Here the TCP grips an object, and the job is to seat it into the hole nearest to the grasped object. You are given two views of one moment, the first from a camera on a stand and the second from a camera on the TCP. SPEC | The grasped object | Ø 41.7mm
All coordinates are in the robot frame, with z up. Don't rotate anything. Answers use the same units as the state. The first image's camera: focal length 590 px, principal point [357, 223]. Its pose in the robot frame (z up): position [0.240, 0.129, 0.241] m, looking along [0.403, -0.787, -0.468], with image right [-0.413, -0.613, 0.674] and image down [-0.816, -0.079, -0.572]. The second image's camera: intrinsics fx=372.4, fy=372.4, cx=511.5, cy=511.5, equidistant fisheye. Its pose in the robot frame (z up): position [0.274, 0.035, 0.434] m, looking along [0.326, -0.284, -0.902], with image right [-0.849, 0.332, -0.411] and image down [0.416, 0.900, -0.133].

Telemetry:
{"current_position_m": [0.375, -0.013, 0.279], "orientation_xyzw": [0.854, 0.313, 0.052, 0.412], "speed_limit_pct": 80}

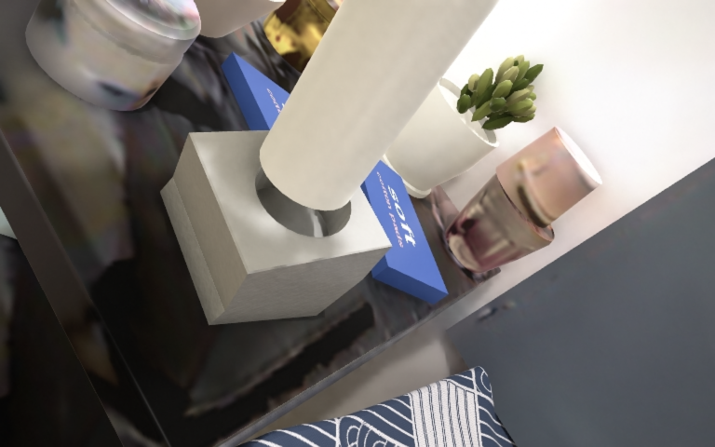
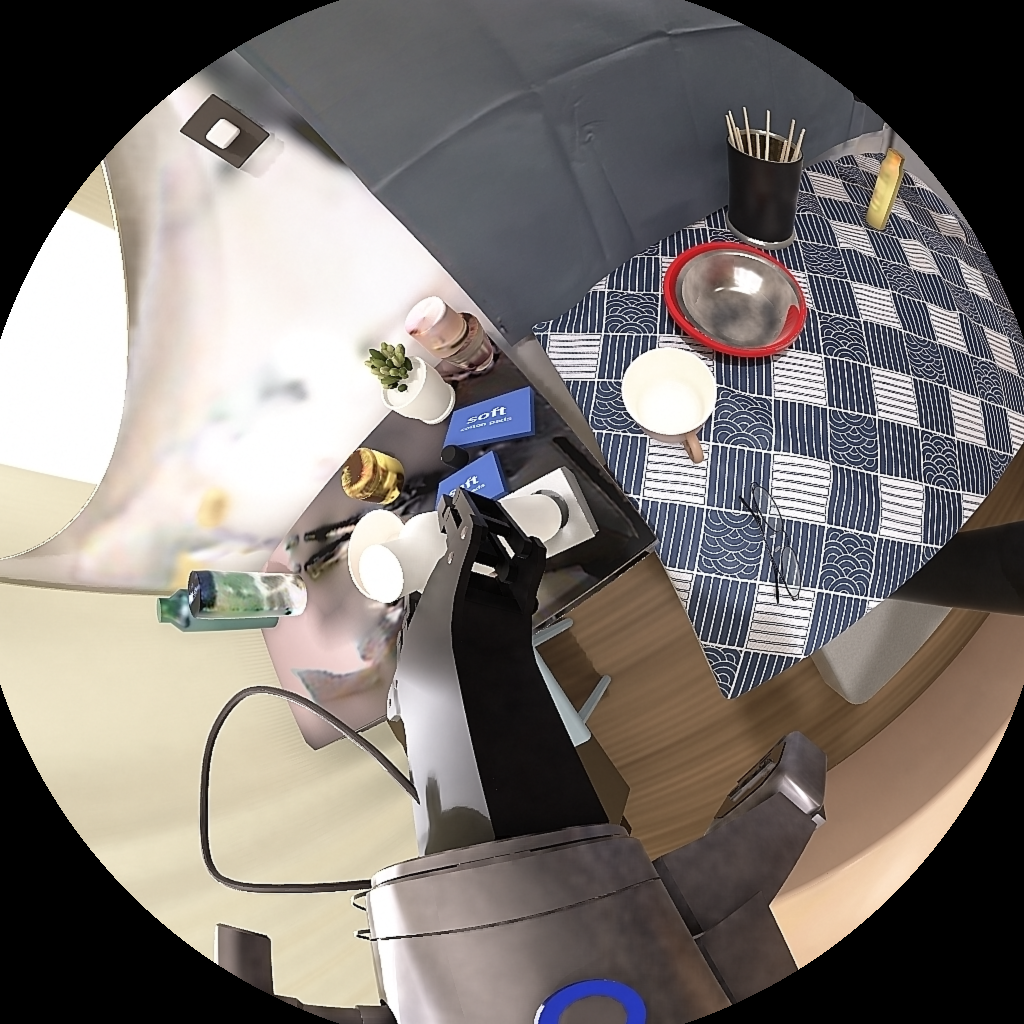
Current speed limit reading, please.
80%

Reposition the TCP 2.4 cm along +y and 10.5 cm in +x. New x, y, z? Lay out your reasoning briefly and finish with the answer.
Now at [0.375, -0.013, 0.279]
Move by [0.105, 0.024, 0.000]
x: 0.375 + 0.105 = 0.480
y: -0.013 + 0.024 = 0.011
z: 0.279 + 0.000 = 0.279
Final answer: [0.480, 0.011, 0.279]

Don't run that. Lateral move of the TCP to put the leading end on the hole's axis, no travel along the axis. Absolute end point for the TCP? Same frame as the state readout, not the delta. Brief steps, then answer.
Now at [0.375, -0.013, 0.279]
Move by [-0.005, -0.001, 0.000]
x: 0.375 - 0.005 = 0.370
y: -0.013 - 0.001 = -0.014
z: 0.279 + 0.000 = 0.279
Final answer: [0.370, -0.014, 0.279]
